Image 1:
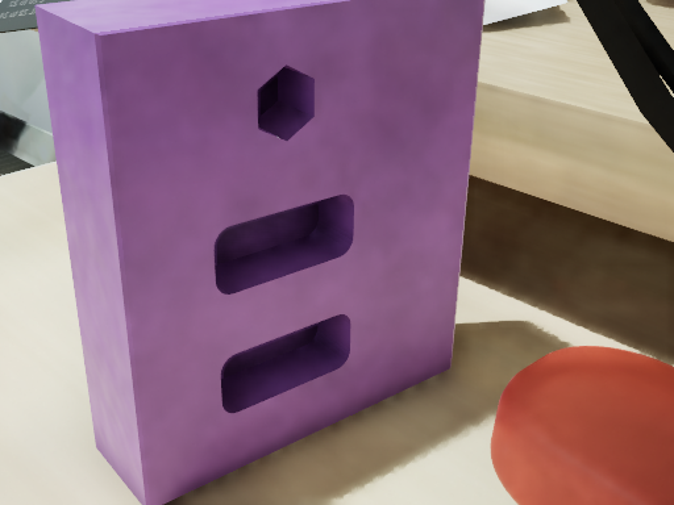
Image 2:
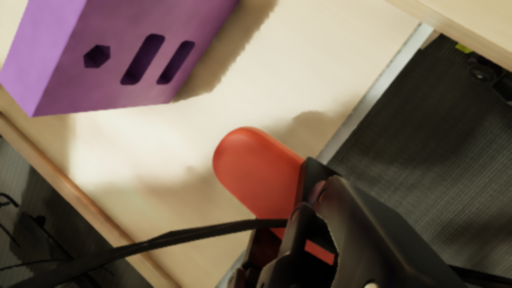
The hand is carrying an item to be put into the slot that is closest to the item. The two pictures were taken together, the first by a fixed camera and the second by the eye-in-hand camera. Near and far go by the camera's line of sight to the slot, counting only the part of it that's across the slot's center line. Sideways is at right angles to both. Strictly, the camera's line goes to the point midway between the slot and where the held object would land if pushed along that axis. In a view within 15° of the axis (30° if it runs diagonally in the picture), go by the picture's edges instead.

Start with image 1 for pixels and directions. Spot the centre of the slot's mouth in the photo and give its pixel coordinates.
(288, 242)
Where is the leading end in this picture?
(522, 390)
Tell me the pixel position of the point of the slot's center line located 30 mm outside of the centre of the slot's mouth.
(372, 296)
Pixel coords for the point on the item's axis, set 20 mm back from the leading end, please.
(626, 450)
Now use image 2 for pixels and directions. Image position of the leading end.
(222, 142)
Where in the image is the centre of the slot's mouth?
(142, 60)
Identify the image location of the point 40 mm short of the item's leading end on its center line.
(278, 186)
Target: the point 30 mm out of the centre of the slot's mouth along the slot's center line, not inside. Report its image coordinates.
(175, 94)
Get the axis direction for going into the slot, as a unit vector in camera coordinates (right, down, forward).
[-0.70, -0.70, 0.15]
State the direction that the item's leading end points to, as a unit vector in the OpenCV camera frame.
[-0.78, -0.61, 0.15]
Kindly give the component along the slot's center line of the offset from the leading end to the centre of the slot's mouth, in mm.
69.5 mm
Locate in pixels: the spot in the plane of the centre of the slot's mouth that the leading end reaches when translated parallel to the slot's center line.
(142, 60)
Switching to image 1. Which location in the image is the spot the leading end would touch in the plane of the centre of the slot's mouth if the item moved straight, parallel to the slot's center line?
(289, 242)
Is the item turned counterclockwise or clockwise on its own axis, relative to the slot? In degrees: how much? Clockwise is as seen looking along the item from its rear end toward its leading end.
Clockwise, 1 degree
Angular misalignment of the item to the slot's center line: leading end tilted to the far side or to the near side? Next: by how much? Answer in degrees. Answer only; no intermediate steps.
Near side, 7 degrees
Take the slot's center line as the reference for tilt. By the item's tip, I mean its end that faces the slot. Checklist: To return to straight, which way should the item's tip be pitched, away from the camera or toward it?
The tip should be pitched 7° away from the camera.
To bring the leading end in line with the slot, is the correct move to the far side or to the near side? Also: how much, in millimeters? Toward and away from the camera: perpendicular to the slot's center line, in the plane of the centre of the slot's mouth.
Near side, 0.4 mm
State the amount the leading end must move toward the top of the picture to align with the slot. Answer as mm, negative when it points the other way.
-0.2
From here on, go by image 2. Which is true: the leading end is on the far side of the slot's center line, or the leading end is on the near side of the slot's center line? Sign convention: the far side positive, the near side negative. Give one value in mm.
-0.1
